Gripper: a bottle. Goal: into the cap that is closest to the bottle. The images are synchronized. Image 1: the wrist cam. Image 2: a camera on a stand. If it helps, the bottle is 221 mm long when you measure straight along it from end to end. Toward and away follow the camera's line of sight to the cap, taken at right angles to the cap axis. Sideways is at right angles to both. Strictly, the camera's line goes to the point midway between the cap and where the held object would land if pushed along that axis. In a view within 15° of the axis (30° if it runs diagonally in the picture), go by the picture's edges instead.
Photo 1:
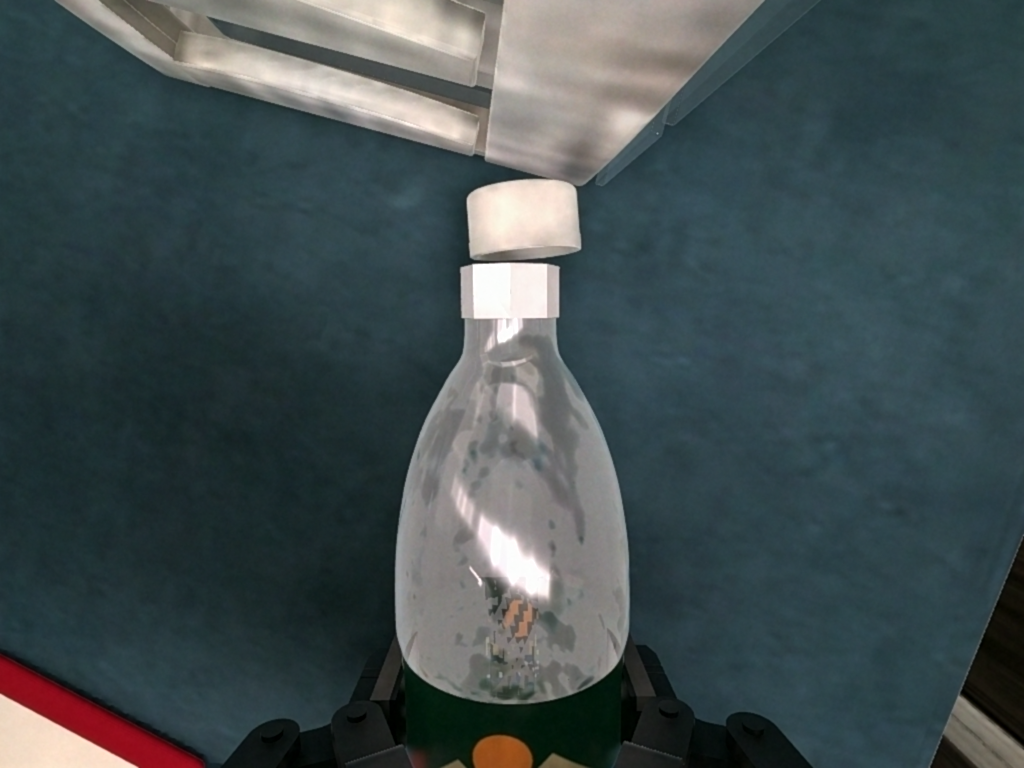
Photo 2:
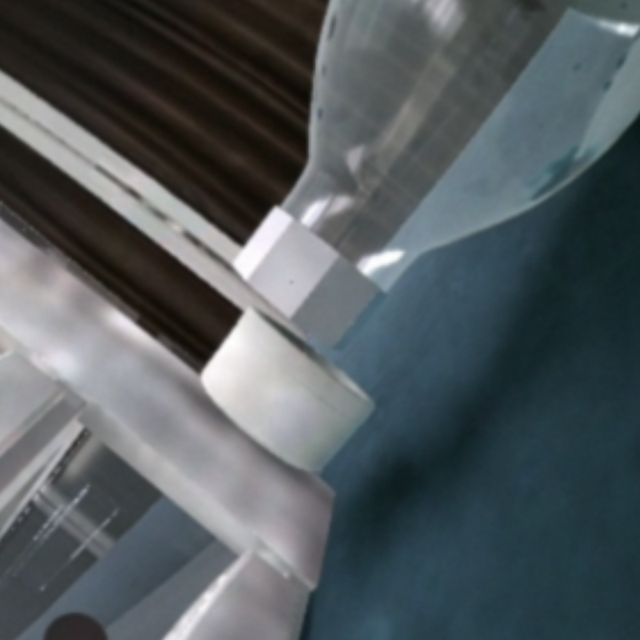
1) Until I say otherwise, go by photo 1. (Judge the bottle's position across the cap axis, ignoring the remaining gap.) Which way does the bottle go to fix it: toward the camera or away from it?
Away from the camera, 10.5 mm.
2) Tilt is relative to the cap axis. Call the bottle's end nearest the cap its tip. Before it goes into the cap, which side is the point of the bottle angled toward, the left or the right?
It's angled toward the right.
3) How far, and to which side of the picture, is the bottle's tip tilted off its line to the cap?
4° to the right
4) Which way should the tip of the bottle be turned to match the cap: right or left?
Left
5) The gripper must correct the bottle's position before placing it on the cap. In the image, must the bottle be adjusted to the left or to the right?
To the right
